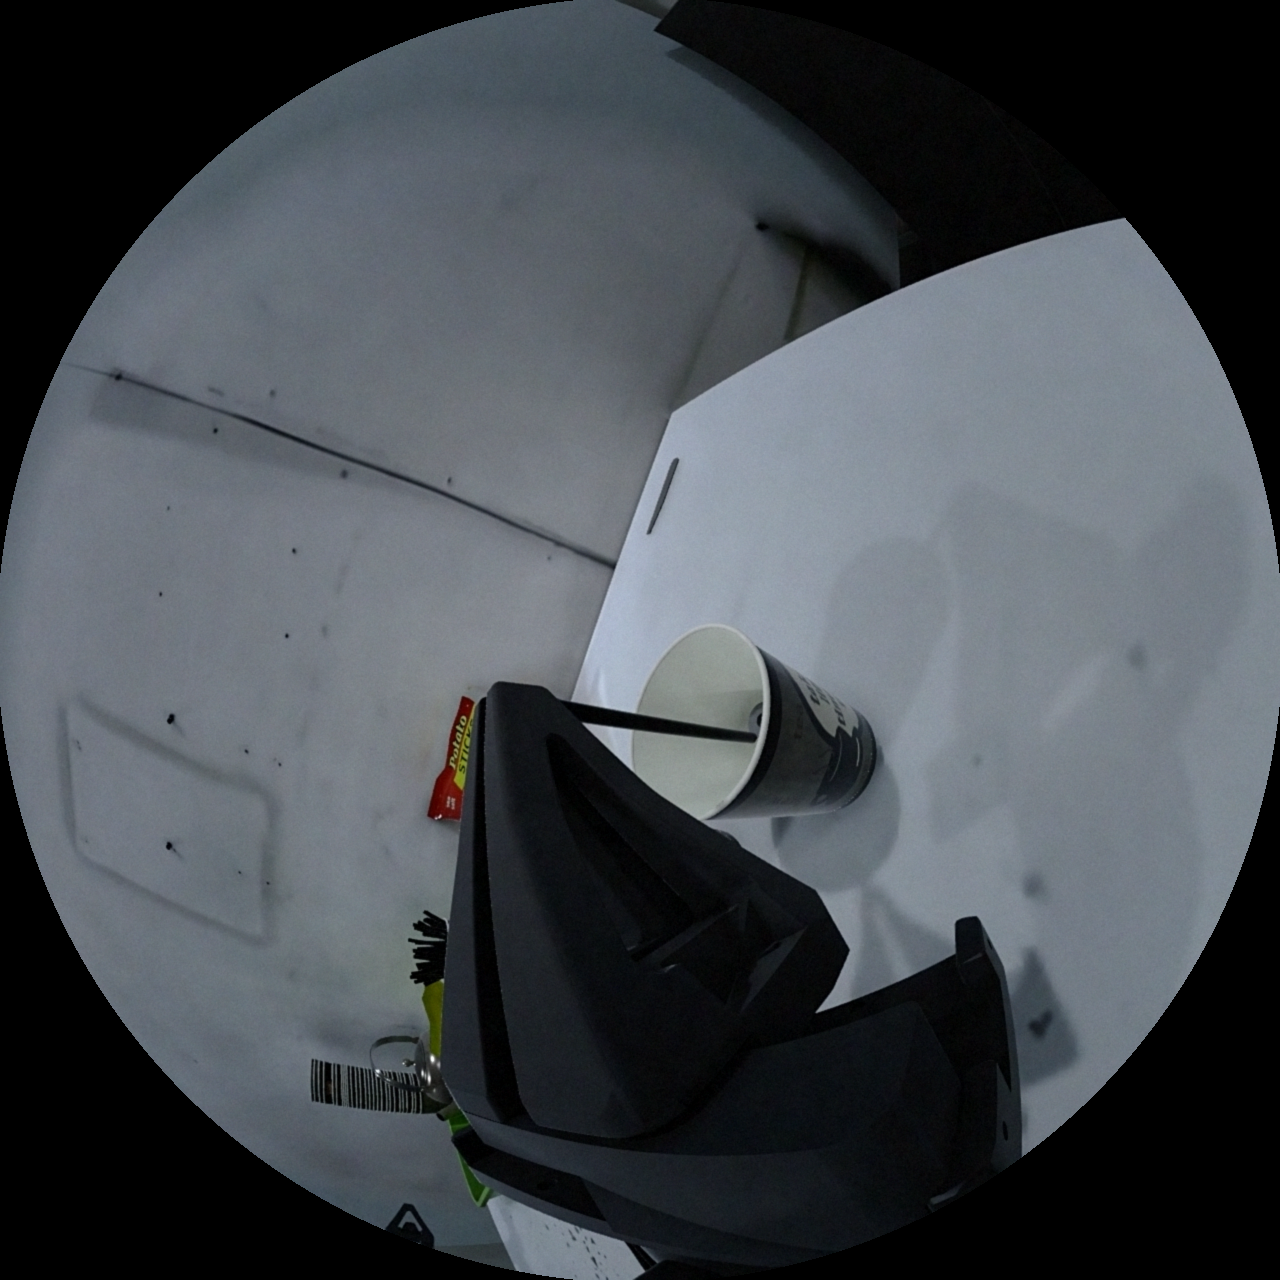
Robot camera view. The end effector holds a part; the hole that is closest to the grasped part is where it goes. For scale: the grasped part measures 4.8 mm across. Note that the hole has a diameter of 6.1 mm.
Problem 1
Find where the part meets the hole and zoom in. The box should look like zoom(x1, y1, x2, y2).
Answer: zoom(660, 680, 780, 800)
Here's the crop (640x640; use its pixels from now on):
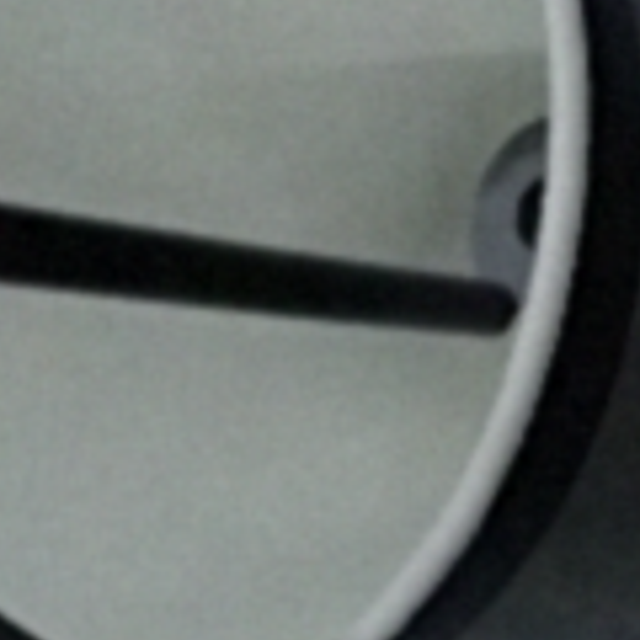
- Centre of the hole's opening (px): [542, 213]
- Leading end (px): [490, 309]
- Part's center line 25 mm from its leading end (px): [339, 290]
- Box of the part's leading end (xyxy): [462, 279, 517, 339]
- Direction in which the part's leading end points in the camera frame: [0.63, 0.24, 0.74]
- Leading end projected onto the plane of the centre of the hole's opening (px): [523, 318]
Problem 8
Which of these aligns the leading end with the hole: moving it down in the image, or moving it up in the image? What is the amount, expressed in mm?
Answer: 8.5 mm up
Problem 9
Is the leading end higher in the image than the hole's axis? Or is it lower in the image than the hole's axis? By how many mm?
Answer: 8.5 mm lower
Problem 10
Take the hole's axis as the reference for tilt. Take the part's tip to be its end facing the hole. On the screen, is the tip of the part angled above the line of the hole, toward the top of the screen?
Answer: Yes
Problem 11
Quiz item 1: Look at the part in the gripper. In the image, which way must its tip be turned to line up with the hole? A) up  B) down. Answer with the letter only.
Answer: B
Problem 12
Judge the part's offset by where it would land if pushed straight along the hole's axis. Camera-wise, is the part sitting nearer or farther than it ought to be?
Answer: nearer
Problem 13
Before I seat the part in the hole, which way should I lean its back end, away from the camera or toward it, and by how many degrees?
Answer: Away from the camera, by 20 degrees.
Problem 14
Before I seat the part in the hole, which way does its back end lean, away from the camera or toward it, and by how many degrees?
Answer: Toward the camera, by 20 degrees.
